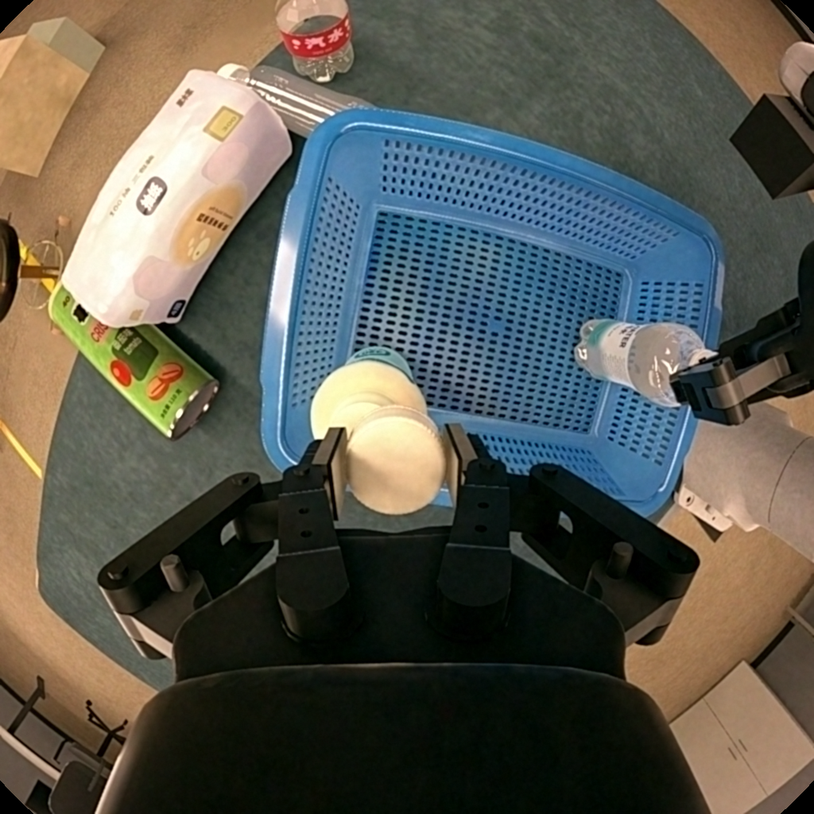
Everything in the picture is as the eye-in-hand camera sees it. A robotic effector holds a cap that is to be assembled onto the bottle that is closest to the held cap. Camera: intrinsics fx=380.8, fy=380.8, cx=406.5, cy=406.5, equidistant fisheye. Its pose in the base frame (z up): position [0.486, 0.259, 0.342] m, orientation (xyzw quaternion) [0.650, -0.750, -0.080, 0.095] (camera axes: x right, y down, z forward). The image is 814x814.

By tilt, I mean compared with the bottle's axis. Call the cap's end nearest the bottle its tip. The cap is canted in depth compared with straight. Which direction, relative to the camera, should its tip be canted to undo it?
Toward the camera

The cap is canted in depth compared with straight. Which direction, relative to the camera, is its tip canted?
Away from the camera
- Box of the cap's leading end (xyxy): [347, 404, 443, 495]

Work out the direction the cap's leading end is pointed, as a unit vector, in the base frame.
[-0.04, 0.00, -1.00]
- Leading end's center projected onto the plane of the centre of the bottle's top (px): (395,435)

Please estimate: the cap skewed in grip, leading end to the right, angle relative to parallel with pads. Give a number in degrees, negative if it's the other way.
0

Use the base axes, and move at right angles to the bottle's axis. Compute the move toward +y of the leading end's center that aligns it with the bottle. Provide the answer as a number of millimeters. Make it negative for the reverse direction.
14.2
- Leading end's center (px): (395,451)

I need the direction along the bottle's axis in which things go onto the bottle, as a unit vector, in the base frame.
[0.00, 0.00, -1.00]
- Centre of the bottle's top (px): (364,438)
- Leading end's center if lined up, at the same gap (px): (361,454)
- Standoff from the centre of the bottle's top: 20.5 mm
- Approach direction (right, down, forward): [-0.04, -0.24, 0.97]
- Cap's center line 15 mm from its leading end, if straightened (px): (395,465)

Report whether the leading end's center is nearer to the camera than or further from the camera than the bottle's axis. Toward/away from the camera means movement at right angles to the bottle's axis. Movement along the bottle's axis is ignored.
Nearer

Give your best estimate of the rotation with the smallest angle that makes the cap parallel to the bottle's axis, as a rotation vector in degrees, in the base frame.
[0, -2, 0]
